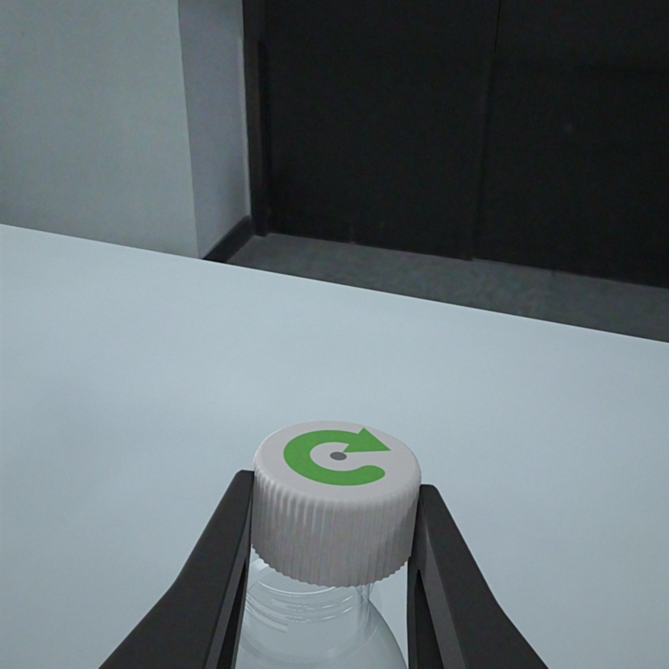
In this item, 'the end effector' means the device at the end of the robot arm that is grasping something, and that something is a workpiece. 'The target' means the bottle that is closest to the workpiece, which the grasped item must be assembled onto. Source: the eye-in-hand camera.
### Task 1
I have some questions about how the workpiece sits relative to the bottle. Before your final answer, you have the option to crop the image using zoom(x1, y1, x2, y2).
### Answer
zoom(110, 299, 480, 669)
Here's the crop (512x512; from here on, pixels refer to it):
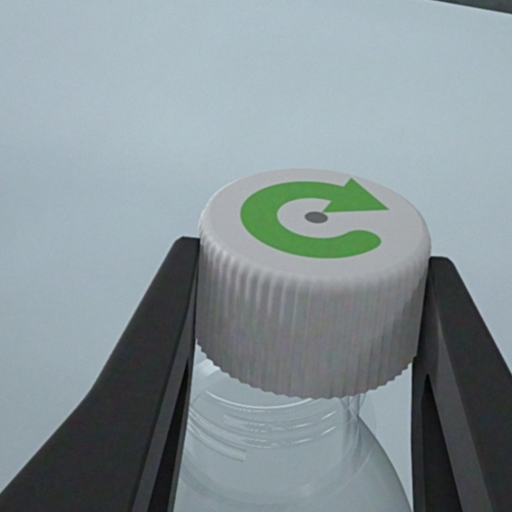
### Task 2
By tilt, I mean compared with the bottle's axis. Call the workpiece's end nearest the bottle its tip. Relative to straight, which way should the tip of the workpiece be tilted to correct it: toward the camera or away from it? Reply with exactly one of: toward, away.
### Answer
away
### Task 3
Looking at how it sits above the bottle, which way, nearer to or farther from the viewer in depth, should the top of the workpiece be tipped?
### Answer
Toward the viewer
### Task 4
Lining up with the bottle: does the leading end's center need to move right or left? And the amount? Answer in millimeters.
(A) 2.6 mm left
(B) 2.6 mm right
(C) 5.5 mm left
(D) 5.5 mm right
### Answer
C
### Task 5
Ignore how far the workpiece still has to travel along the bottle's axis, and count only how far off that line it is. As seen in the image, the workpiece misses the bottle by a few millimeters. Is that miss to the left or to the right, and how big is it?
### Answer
To the right, 5.5 mm
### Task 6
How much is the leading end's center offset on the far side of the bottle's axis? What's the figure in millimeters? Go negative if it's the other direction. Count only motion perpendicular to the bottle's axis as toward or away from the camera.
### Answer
-2.5
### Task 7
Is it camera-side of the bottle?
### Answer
Yes.
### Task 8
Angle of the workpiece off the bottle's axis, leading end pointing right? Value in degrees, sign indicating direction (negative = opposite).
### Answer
-4
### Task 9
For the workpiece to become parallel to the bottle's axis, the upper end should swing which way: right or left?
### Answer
Left
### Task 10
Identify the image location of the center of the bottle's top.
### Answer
(266, 337)
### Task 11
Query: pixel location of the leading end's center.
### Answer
(306, 324)
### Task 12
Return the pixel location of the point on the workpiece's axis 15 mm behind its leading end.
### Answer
(315, 230)
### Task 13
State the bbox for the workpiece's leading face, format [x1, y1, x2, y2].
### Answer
[191, 263, 419, 399]
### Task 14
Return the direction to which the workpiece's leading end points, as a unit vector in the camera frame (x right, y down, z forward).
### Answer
[-0.08, 0.93, 0.35]
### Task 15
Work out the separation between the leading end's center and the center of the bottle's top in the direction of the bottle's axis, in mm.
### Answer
4.9 mm
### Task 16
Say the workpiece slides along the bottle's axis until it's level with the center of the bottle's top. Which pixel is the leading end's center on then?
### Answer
(305, 350)
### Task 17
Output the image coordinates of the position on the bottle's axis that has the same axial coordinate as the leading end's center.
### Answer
(266, 312)
